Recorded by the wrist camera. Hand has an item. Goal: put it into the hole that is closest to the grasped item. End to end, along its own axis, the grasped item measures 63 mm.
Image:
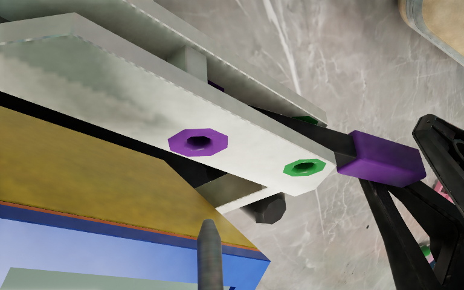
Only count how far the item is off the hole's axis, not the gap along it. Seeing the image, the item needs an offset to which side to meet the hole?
The left
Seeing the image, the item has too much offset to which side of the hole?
The right
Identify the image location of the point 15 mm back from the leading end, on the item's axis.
x=210, y=282
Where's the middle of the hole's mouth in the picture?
x=198, y=143
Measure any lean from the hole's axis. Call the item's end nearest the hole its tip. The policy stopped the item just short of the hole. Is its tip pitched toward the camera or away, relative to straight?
Its tip is pitched toward the camera.
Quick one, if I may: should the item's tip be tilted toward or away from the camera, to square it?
Away
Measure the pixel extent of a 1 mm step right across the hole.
3.5
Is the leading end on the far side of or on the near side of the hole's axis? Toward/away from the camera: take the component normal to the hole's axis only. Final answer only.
near side
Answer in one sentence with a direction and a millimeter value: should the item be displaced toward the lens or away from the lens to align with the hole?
It should be displaced 5.9 mm away from the lens.
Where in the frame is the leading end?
x=208, y=219
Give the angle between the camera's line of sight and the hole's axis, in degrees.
62 degrees
